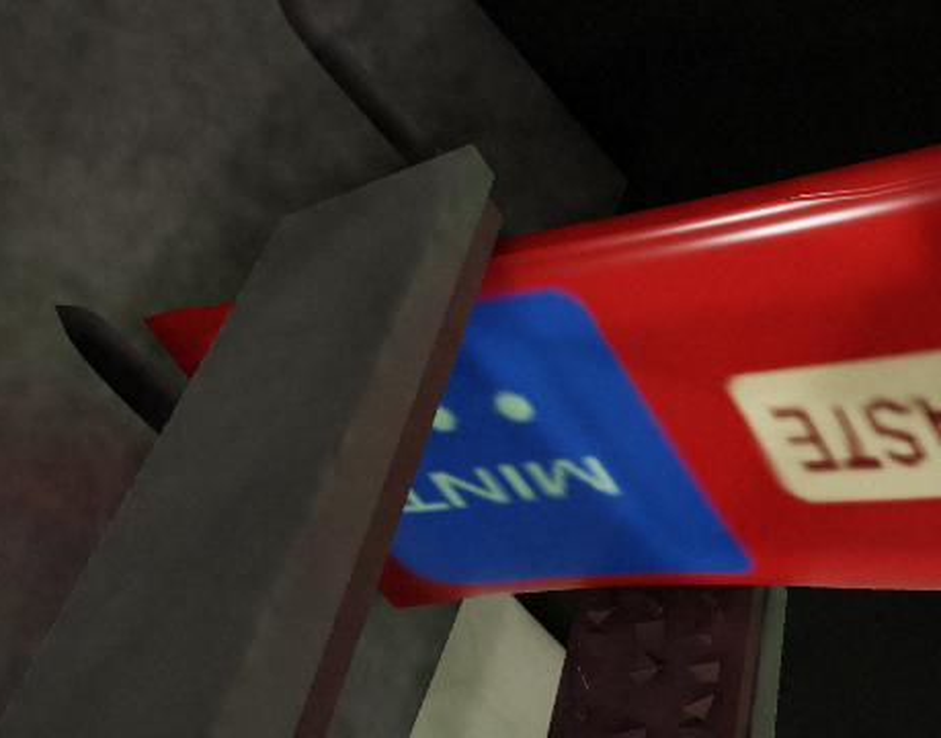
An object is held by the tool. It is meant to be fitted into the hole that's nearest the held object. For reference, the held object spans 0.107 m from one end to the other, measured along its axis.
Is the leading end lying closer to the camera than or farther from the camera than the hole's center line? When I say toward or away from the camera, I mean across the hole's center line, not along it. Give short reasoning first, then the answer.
Leading end at [276, 473], hole at [213, 451]
Gap along the axis ≈ 5.7 mm
Pushed straight in, it lands at [245, 482]
Its miss has a component of 20.4 px farther from the camera
Scale that way ≈ 6.99 px/mm
Offset = 20.4 / 6.99 = 2.9 mm
Final answer: Farther

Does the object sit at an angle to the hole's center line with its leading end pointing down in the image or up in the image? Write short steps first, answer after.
Leading end at [276, 473]
50 mm back along its center line: [681, 422]
If it were straight, that would be at [648, 355]
The difference has a component of 74.3 px down in the image
At about 11.96 px/mm, that's 74.3 / 11.96 = 6.2 mm
Its back end leans asin(6.2 / 50) = 7° that way, so its leading end points up in the image
Final answer: Up

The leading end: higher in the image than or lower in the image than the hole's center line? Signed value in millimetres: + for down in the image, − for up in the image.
4.4

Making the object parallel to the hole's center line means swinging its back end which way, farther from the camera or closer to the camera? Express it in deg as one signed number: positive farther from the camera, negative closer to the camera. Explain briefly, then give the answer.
If it were straight, the object would be seen about 41° from end-on
It's seen about 44° from end-on
Its back end leans 44 - 41 = 3° farther from the camera, so its leading end points closer to the camera
Final answer: -3

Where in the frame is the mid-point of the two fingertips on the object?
[545, 422]

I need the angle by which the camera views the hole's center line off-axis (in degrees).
39

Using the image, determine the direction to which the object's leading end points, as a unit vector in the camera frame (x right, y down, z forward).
[-0.69, 0.14, 0.71]
